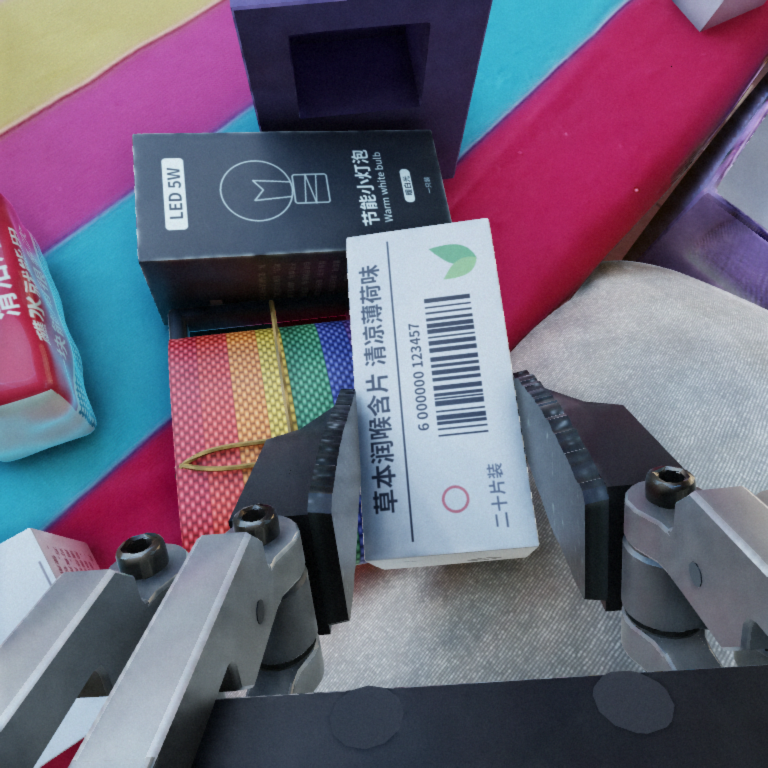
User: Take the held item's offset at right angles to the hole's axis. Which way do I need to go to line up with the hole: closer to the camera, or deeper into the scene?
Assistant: Closer to the camera.
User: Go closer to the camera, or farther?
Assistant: Closer.
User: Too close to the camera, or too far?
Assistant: Too far.
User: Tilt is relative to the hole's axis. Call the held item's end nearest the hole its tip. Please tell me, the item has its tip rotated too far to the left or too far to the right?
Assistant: Too far to the right.
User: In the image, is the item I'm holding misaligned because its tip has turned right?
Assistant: Yes
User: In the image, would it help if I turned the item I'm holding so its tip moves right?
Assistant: No
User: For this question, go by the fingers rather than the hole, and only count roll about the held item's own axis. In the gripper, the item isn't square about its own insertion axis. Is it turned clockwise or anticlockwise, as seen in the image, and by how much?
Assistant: anticlockwise, 3°
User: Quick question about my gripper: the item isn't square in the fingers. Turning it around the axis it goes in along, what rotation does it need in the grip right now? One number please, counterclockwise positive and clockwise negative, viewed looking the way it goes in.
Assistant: -3°
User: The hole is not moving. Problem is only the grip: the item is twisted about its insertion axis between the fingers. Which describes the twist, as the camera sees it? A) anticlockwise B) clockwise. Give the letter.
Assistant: A
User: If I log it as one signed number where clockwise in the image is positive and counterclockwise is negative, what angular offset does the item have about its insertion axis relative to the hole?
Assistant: -9°
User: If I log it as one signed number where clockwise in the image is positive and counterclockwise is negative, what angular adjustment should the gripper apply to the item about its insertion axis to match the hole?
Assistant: 9°
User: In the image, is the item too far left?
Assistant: No
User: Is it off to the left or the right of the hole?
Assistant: right
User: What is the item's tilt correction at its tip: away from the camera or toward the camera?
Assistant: The tip needs 4° toward the camera.
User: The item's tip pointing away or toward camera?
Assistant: away
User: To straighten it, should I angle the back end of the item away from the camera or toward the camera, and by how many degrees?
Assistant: Away from the camera, 4 degrees
